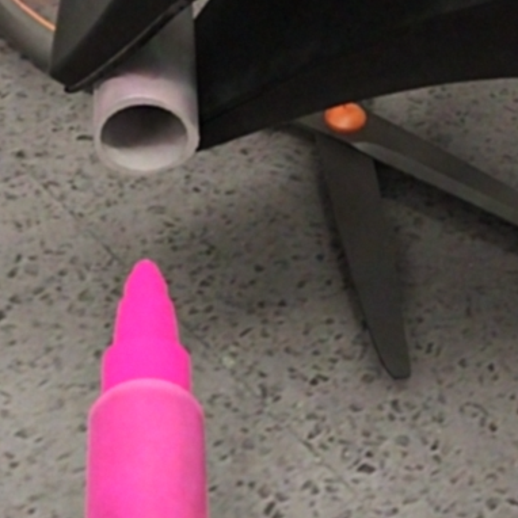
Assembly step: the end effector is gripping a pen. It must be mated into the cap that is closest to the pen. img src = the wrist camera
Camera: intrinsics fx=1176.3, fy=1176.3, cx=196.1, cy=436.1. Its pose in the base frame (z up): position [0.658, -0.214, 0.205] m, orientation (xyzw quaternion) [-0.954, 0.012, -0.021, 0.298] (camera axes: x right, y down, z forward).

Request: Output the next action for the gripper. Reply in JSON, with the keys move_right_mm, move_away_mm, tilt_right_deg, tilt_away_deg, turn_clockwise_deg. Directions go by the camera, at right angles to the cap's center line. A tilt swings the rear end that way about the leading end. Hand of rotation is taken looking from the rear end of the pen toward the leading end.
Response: {"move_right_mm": 0.1, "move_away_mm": -8.1, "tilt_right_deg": 0, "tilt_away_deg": 0, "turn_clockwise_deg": 0}

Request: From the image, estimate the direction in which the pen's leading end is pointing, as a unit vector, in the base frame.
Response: [0.01, 1.00, 0.05]

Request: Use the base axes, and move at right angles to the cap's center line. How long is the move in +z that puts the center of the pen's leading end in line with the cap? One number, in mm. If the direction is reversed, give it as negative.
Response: +8.1

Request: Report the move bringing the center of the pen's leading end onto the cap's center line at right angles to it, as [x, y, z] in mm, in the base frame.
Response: [0.0, -0.3, 8.1]

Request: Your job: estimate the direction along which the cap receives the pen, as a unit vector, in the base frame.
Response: [0.00, 1.00, 0.04]
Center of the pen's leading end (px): [145, 262]
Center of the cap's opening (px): [144, 138]
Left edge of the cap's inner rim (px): [99, 138]
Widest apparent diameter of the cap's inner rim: 88 px
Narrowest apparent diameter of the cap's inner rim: 66 px
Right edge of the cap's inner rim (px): [188, 137]
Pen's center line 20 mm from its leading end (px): [146, 380]
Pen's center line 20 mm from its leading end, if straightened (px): [147, 379]
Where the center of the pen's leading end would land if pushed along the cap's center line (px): [144, 179]
